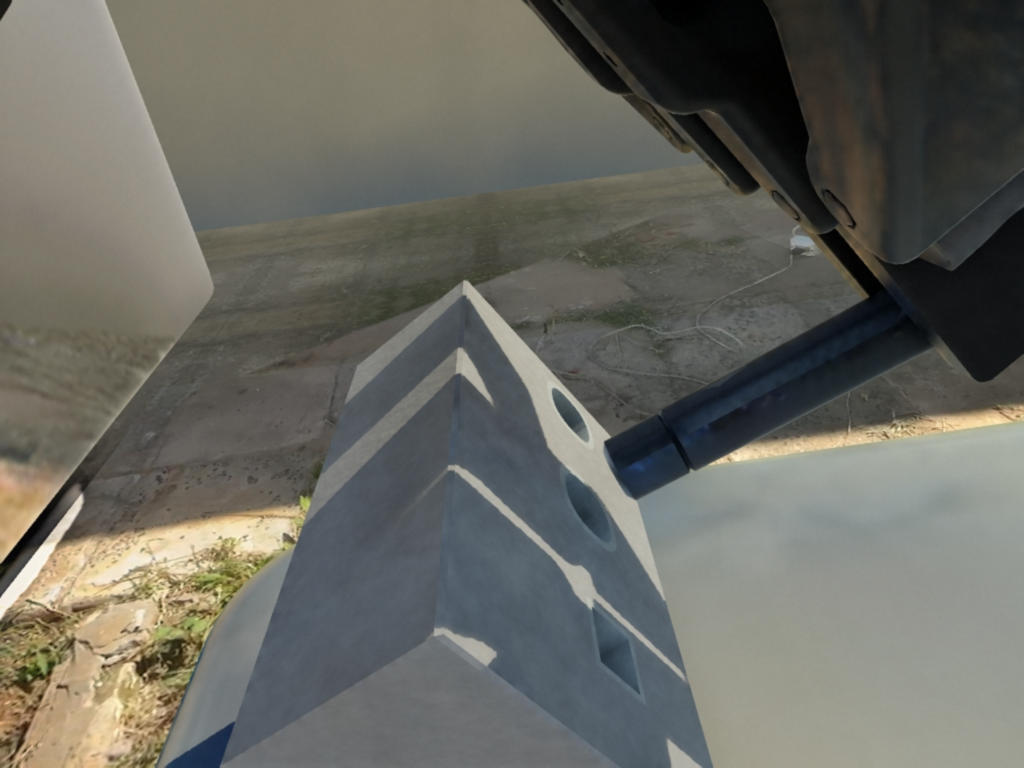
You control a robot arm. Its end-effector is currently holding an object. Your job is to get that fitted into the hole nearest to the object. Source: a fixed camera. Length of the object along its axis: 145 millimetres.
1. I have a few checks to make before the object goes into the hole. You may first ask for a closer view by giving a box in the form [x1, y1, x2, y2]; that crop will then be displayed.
[450, 300, 820, 670]
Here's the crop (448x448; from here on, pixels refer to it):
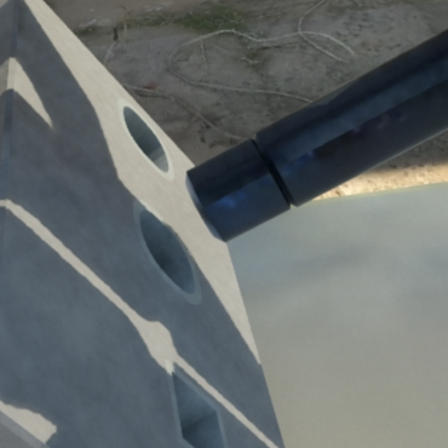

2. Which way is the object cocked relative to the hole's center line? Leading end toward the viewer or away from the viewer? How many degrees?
10° toward

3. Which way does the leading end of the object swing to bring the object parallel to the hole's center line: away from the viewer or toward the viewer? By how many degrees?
10° away

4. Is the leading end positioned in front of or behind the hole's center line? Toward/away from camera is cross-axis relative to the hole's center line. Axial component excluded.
behind

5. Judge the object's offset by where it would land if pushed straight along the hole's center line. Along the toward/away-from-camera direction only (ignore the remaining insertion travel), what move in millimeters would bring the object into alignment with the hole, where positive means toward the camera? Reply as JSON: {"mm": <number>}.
{"mm": 4.3}

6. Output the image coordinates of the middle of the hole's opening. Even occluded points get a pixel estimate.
(167, 250)

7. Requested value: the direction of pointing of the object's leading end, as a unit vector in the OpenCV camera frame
[-0.86, 0.48, 0.14]

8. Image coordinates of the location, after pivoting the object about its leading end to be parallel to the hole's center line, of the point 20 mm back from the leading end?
(320, 133)

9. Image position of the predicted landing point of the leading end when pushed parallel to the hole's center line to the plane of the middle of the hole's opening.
(166, 231)

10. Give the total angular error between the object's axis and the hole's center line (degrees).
11
